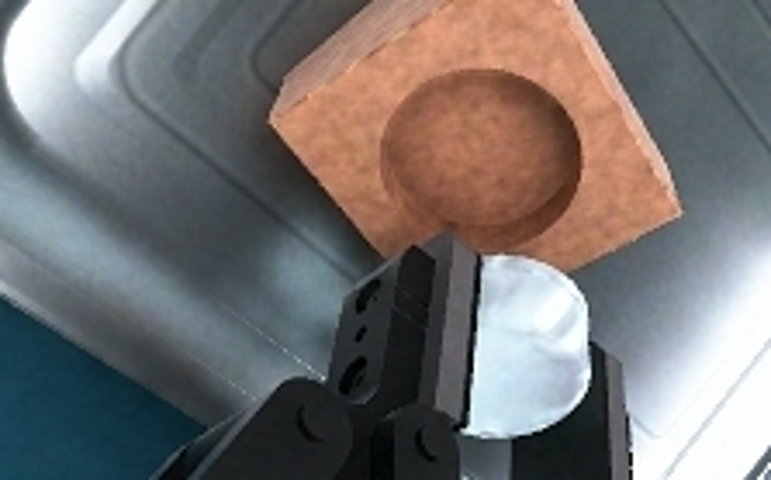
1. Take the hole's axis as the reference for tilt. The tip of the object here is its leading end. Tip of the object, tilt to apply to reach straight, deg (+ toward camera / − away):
-9°
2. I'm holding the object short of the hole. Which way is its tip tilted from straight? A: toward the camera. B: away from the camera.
A
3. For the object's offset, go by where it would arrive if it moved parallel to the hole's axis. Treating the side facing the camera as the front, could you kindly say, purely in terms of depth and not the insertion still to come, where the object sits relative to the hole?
Behind it
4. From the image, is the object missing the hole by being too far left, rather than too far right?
No
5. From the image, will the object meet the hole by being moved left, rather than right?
Yes
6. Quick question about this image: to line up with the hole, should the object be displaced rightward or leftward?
It should be displaced leftward.
